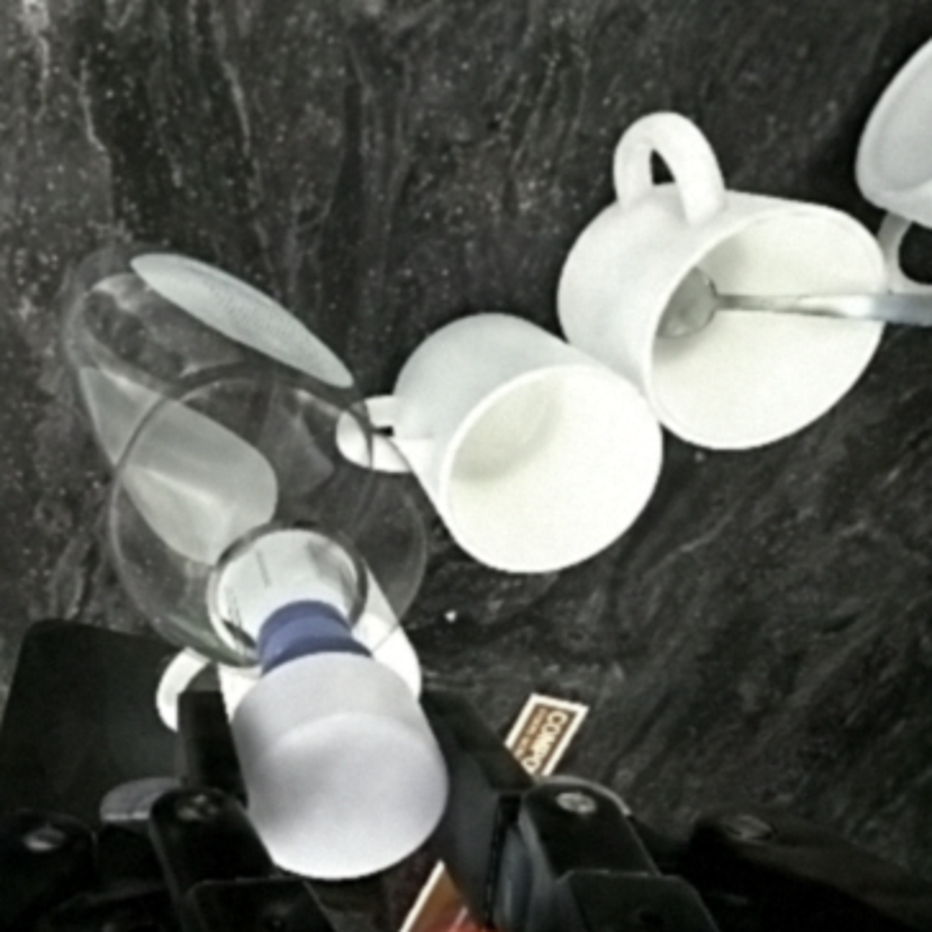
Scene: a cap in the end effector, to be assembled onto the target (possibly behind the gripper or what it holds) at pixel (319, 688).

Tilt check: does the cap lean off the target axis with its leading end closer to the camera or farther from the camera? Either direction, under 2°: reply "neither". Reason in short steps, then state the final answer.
Leading end at [324, 734]
10 mm back along its center line: [336, 772]
If it were straight, that would be at [335, 772]
The difference has a component of 0.1 px closer to the camera
At about 5.04 px/mm, that's 0.1 / 5.04 = 0.0 mm
Its tail end leans asin(0.0 / 10) = 0° that way
Final answer: neither

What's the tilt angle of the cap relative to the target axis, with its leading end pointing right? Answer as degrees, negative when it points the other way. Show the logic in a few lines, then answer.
Leading end at [324, 734]
10 mm back along its center line: [336, 772]
If it were straight, that would be at [335, 772]
The difference has a component of 0.5 px right
At about 6.5 px/mm, that's 0.5 / 6.5 = 0.1 mm
Its tail end leans asin(0.1 / 10) = 1° that way, so its leading end points left
Final answer: -1

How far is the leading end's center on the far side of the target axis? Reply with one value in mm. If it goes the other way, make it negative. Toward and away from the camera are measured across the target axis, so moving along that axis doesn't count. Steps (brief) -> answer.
Leading end at [324, 734], target at [319, 688]
Gap along the axis ≈ 8.4 mm
Pushed straight on, it lands at [315, 705]
Its miss has a component of 15.8 px farther from the camera
Scale that way ≈ 4.82 px/mm
Offset = 15.8 / 4.82 = 3.3 mm
Final answer: 3.3
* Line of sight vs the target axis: 35°
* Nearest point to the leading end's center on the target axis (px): [328, 716]
